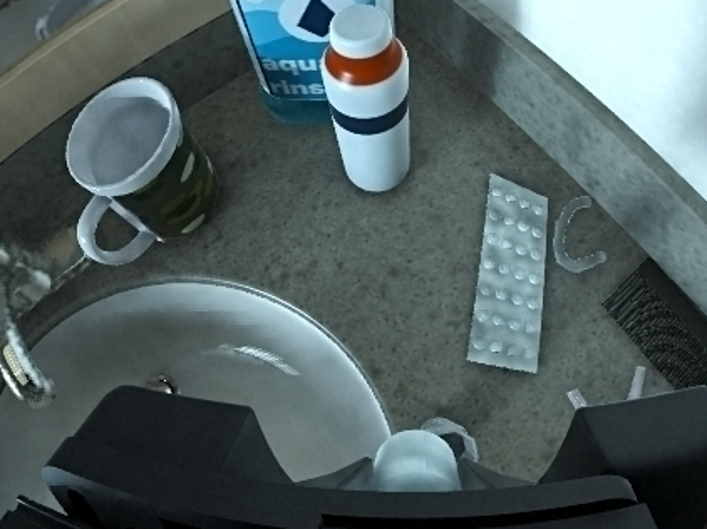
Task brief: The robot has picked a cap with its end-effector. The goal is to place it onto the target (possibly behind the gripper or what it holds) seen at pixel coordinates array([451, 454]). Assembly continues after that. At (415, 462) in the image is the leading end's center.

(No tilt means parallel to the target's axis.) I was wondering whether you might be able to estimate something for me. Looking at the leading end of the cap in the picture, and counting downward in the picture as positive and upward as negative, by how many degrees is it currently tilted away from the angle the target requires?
-15°
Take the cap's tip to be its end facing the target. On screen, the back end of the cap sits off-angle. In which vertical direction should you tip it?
Up
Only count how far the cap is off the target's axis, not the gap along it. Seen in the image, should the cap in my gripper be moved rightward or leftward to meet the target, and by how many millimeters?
Rightward, 15.9 mm
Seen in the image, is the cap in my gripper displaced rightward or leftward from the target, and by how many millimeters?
Leftward, 15.9 mm
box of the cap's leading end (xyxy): [376, 428, 453, 495]
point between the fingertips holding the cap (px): (412, 467)
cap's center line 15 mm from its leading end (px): (415, 477)
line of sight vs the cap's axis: 22 deg
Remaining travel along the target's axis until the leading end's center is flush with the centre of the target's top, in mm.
Unclear when looking along the axis: about 23 to 46 mm. A look from the side would settle it.
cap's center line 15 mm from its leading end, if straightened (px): (415, 468)
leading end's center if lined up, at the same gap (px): (457, 462)
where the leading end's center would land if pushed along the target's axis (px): (415, 454)
